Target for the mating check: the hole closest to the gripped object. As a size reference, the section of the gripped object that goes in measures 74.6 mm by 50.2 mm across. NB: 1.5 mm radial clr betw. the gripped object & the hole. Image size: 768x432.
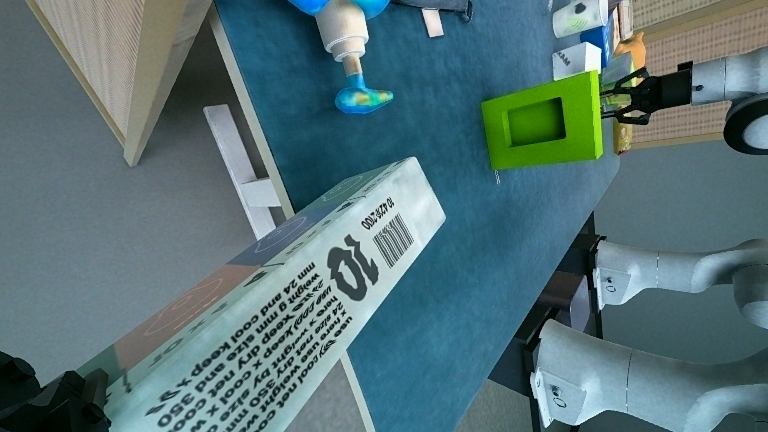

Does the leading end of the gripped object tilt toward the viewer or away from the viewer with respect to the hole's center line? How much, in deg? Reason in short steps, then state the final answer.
If it were straight, the gripped object would be seen about 48° from end-on
It's seen about 46° from end-on
Its back end leans 48 - 46 = 2° toward the viewer, so its leading end points away from the viewer
Answer: 2° away
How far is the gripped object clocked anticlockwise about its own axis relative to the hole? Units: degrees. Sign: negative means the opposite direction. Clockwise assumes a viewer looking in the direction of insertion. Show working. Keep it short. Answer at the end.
Across its leading end, its midline runs from (378, 167) to (407, 223)
Matched to the hole, that would run from (381, 166) to (404, 223)
So it's rolled about 6° anticlockwise
Answer: 6
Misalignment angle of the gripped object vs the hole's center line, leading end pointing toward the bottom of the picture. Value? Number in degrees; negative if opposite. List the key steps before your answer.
Leading end at (393, 196)
50 mm back along its center line: (351, 235)
If it were straight, that would be at (341, 222)
The difference has a component of 16.0 px toward the bottom of the picture
At about 1.57 px/mm, that's 16.0 / 1.57 = 10.2 mm
Its back end leans asin(10.2 / 50) = 12° that way, so its leading end points toward the top of the picture
Answer: -12
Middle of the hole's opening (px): (531, 124)
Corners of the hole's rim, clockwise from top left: (501, 111), (562, 96), (566, 139), (506, 148)
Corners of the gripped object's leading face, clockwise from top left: (347, 177), (418, 154), (447, 218), (375, 227)
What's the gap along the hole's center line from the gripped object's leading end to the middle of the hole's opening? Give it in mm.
Can't tell exactly from this far: about 251 to 298 mm. A closer look would help.
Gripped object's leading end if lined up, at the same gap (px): (390, 191)
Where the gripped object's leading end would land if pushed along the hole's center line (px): (533, 126)
